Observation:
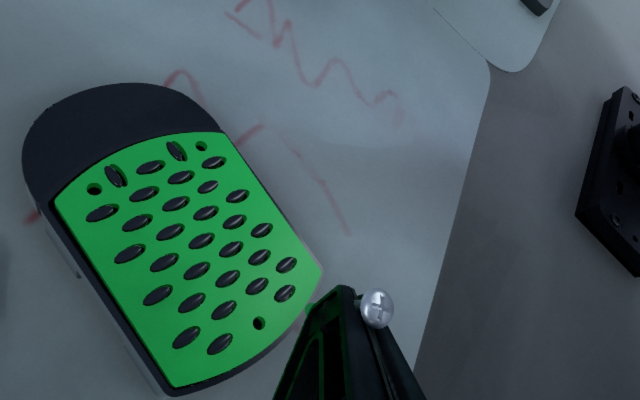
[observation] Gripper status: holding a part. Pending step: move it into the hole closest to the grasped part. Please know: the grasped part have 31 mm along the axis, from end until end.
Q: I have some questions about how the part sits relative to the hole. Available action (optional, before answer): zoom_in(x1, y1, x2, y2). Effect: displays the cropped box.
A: zoom_in(200, 210, 370, 380)
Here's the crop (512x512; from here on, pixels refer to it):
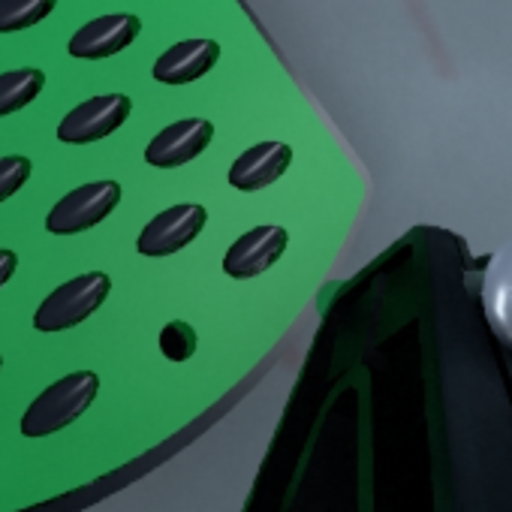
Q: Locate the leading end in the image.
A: (335, 302)
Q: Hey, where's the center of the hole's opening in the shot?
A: (178, 340)
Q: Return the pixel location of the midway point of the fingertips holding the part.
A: (423, 295)
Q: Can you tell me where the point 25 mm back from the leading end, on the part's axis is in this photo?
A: (495, 296)
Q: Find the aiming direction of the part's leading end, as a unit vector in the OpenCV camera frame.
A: [-0.46, 0.24, 0.85]
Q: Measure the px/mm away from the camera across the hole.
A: 9.0
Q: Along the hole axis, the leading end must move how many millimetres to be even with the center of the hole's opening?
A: 33 mm
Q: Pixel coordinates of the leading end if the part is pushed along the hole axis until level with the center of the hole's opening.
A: (201, 361)
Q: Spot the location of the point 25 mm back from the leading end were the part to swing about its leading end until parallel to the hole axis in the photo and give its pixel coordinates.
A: (490, 233)
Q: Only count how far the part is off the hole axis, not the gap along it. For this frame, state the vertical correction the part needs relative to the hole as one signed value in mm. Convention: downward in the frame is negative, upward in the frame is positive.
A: +3 mm
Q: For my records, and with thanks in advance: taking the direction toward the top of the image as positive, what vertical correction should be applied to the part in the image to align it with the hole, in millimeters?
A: +3 mm
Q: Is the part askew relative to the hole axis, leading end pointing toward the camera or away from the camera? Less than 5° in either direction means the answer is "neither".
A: neither
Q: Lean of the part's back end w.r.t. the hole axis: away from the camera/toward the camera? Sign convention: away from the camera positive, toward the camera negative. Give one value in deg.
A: -4
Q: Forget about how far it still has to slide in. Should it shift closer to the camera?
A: Yes
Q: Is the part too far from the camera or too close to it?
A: Too far from the camera, by 2 mm.
